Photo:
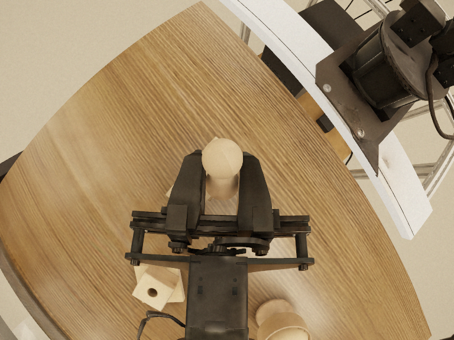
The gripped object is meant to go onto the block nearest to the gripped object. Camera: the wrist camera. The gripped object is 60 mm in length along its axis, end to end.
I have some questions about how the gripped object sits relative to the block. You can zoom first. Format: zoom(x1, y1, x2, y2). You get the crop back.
zoom(140, 60, 350, 270)
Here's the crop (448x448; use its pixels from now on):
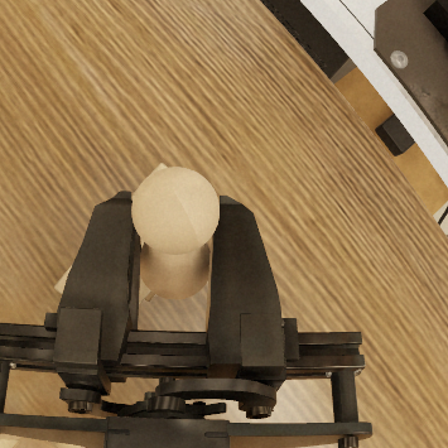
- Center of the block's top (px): (135, 249)
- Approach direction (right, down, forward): [-0.03, 0.04, 1.00]
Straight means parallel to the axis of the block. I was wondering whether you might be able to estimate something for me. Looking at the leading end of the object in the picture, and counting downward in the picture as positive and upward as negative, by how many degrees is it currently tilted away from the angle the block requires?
+15°
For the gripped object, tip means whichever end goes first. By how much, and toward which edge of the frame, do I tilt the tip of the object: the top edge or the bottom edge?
15° toward the top edge
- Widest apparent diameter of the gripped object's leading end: 74 px
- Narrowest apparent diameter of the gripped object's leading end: 71 px
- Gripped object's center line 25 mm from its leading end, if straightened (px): (175, 265)
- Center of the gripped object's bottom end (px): (175, 263)
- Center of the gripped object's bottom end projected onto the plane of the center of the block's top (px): (175, 262)
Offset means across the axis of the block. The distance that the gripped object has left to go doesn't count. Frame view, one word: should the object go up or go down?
up
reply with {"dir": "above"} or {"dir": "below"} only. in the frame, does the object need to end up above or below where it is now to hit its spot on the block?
{"dir": "above"}
